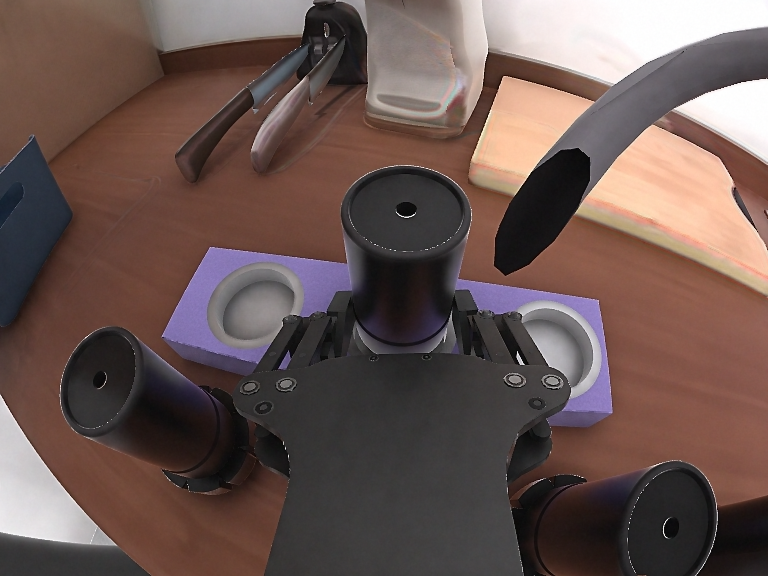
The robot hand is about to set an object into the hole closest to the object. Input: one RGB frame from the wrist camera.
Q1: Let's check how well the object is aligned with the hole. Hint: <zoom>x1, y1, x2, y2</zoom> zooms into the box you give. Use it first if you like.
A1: <zoom>260, 100, 540, 380</zoom>
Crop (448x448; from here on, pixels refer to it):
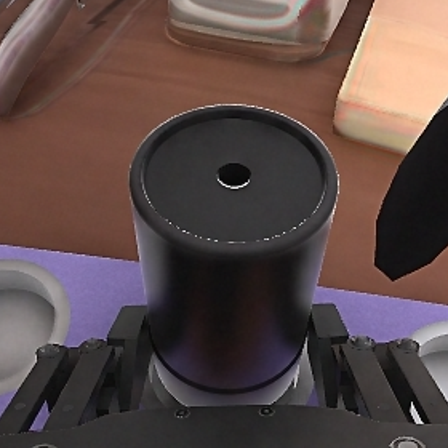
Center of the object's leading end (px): (226,349)
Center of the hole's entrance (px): (223,361)
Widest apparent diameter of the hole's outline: 150 px
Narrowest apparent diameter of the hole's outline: 130 px
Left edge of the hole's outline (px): (148,358)
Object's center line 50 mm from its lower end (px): (231,248)
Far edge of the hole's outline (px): (226,300)
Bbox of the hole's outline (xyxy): [148, 300, 299, 431]
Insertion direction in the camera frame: [0.02, 0.58, 0.81]
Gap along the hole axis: 7.1 mm
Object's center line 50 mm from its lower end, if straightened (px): (231,235)
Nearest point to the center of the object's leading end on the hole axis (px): (224,349)
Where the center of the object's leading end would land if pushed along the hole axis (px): (225,361)
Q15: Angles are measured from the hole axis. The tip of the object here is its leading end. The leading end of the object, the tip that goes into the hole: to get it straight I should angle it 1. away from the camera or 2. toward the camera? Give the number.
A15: 2
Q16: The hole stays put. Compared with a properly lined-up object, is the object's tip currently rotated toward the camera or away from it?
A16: The tip is rotated 4° away from the camera.
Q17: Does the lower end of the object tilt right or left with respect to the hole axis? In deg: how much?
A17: 0°
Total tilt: 4°
